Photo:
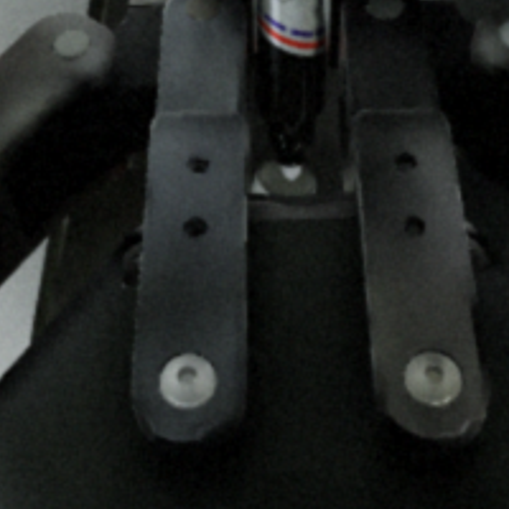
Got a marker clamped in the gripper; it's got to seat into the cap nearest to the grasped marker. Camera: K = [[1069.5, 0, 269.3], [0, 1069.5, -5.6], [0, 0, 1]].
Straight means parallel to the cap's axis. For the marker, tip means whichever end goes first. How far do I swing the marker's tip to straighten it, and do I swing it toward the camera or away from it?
3°, toward the camera
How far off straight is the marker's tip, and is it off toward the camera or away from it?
3°, away from the camera
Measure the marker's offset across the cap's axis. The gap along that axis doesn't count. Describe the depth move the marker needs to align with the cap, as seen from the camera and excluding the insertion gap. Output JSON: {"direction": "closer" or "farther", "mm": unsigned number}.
{"direction": "farther", "mm": 5.0}
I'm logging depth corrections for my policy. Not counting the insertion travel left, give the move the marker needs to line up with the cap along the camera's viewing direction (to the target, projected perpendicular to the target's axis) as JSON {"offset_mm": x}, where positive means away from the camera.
{"offset_mm": 5.0}
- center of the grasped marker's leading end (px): [291, 178]
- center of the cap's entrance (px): [286, 178]
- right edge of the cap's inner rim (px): [311, 186]
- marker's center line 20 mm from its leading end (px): [290, 104]
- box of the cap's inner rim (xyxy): [261, 160, 311, 197]
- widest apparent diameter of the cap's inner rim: 53 px
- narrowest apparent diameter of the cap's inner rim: 34 px
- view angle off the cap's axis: 50°
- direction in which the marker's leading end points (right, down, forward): [0.02, 0.84, 0.54]
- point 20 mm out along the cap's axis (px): [308, 108]
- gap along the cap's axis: 4.7 mm
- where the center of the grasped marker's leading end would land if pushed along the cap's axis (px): [286, 194]
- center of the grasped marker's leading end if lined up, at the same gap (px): [291, 162]
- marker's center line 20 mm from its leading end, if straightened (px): [314, 106]
